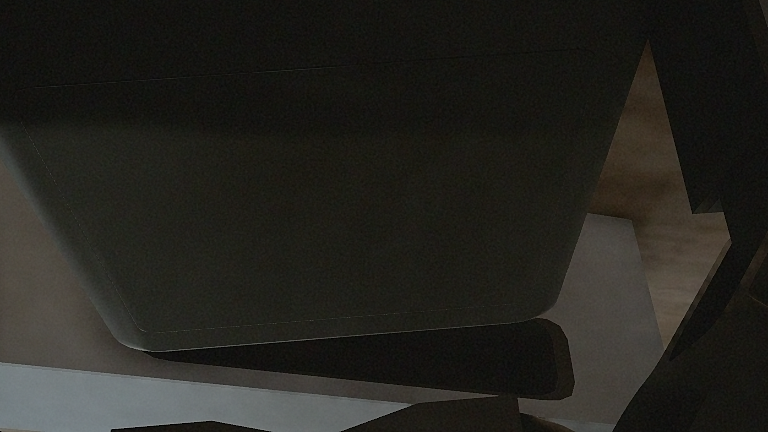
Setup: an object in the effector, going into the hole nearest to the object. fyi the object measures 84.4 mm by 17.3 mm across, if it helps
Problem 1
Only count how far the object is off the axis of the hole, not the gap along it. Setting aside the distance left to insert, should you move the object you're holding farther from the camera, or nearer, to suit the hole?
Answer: Farther
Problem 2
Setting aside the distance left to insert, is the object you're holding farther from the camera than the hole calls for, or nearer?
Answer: Nearer
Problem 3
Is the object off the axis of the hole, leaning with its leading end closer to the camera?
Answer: no
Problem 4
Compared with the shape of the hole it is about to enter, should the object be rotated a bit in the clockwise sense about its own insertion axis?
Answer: Yes
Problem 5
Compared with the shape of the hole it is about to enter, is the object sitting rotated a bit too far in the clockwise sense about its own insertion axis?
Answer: No
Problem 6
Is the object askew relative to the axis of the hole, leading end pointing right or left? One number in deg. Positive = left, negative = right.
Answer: -11
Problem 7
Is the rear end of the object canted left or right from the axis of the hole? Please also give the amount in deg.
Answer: left, 11°
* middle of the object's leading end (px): (338, 306)
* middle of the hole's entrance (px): (365, 337)
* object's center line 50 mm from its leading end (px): (320, 150)
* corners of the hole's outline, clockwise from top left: (166, 275), (549, 322), (561, 398), (151, 355)
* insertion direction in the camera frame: [-0.23, 0.62, 0.75]
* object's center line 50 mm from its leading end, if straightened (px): (399, 131)
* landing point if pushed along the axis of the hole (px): (326, 339)
